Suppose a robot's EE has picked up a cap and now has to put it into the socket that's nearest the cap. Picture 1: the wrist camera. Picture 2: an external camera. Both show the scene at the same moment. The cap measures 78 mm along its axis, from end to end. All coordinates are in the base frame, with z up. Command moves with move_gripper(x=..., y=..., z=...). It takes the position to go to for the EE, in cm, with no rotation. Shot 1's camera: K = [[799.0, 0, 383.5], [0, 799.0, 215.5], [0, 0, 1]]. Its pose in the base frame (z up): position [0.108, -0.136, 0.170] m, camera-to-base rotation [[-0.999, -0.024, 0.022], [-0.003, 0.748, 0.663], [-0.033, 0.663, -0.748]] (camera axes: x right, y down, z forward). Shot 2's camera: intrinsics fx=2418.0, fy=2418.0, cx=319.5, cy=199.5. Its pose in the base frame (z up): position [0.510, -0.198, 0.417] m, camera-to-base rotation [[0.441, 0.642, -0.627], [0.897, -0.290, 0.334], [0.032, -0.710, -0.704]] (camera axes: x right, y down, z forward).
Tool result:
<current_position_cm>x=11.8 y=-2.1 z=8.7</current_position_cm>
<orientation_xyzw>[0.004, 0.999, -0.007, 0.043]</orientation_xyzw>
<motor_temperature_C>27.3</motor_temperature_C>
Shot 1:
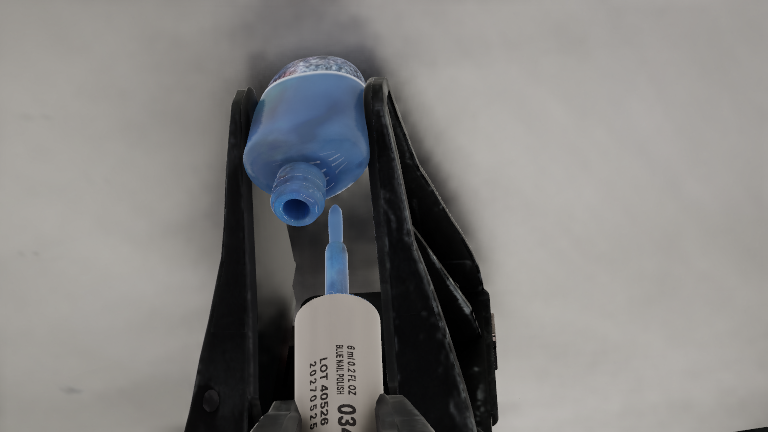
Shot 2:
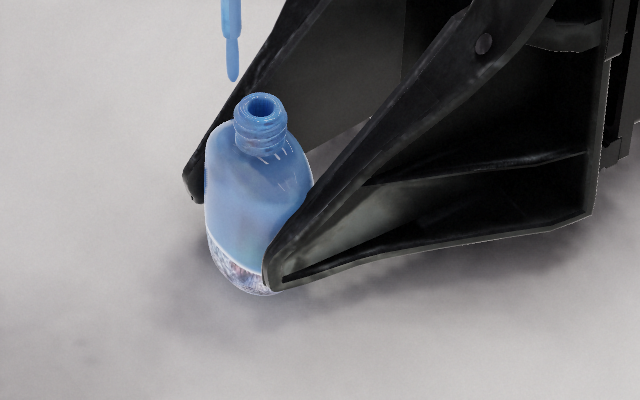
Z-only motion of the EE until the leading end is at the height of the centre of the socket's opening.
move_gripper(x=11.8, y=-2.1, z=8.5)
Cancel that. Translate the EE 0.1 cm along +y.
move_gripper(x=11.8, y=-2.0, z=8.7)
